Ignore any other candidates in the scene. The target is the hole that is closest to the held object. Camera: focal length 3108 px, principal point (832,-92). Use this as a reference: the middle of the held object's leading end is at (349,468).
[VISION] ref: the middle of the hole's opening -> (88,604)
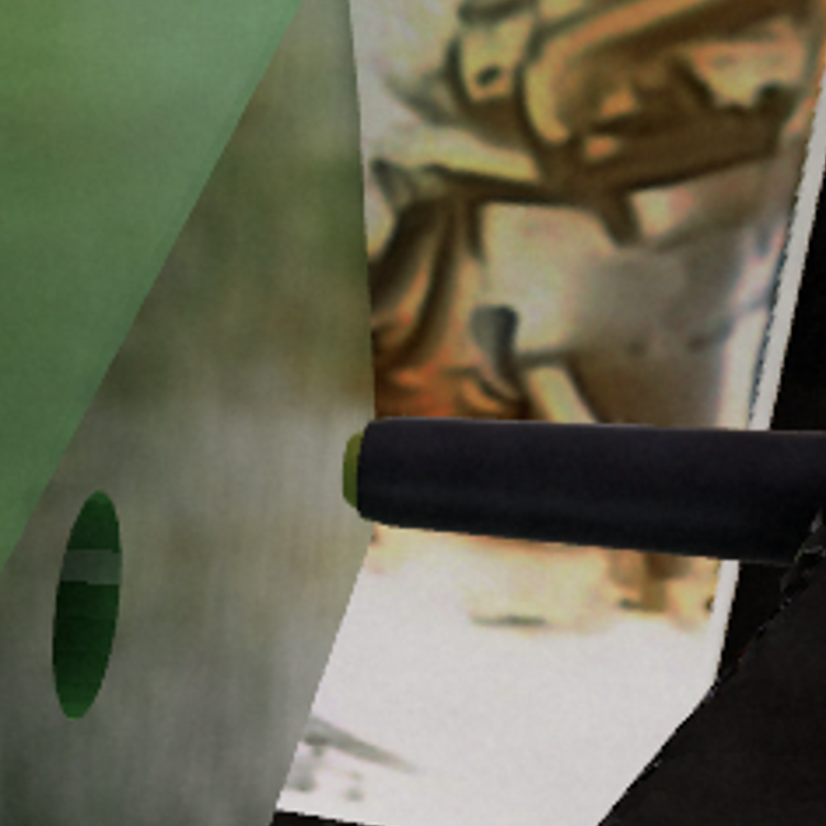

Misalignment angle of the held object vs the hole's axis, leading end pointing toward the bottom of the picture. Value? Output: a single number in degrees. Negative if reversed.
0

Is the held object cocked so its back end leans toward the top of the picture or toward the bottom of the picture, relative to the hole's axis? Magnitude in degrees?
0 degrees

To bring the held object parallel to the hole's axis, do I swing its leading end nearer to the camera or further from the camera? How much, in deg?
nearer, 1 degree

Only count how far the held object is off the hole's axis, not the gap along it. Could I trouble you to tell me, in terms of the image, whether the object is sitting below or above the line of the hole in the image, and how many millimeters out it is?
Above, 7 mm

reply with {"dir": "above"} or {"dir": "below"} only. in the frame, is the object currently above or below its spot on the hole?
{"dir": "above"}

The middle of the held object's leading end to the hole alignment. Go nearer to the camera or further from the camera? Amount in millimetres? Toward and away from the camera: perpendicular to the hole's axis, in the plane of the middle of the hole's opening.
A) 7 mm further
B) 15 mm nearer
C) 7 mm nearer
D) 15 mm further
C

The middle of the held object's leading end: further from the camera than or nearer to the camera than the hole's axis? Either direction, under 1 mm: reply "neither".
further

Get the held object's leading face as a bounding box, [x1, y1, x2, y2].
[337, 416, 361, 520]

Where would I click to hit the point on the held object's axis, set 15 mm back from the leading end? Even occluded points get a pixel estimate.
(679,490)

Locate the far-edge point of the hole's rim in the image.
(119,604)

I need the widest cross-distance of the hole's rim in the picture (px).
229 px

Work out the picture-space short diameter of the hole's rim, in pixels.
63 px

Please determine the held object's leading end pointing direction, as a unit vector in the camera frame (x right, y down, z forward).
[-1.00, -0.05, 0.07]

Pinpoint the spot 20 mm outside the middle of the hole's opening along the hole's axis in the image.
(554,635)

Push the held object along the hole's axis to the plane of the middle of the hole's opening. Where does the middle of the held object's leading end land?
(151,455)

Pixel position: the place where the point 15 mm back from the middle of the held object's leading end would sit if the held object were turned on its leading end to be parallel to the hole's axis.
(680,489)
